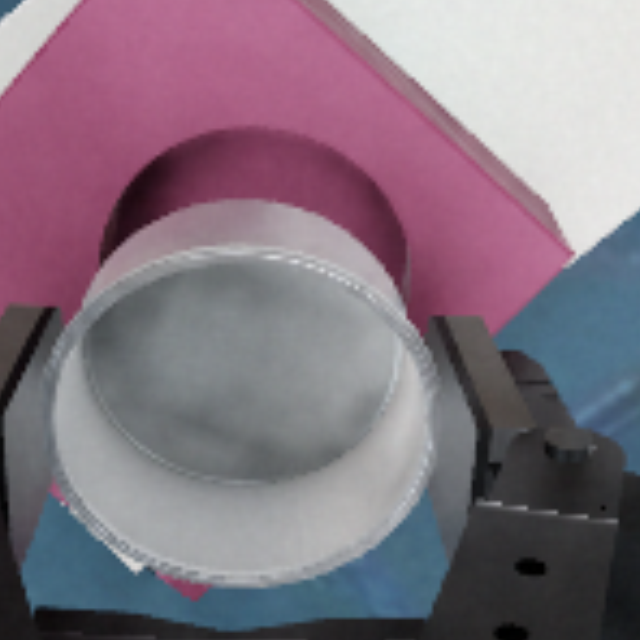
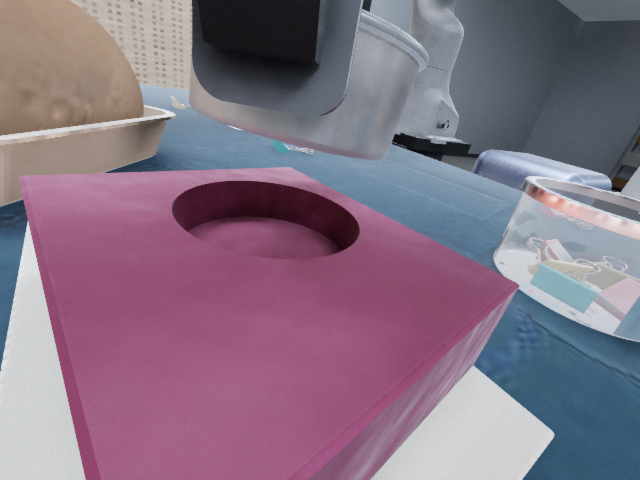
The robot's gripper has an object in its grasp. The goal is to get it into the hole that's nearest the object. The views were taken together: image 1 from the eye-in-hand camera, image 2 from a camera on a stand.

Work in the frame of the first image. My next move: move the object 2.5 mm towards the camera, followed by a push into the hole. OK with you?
No. Swing the object's tail end 5° left and 3° towards the camera, pivoting on its leading end. Then make that move, and push it straight in.
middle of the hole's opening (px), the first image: [253, 279]
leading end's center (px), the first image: [242, 351]
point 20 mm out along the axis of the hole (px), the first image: [243, 330]
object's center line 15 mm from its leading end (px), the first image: [241, 406]
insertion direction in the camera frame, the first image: [0.08, -0.22, 0.97]
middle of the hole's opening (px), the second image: [271, 211]
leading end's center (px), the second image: [292, 132]
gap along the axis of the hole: 21.5 mm
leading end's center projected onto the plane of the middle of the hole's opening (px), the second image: [280, 213]
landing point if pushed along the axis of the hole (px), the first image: [253, 294]
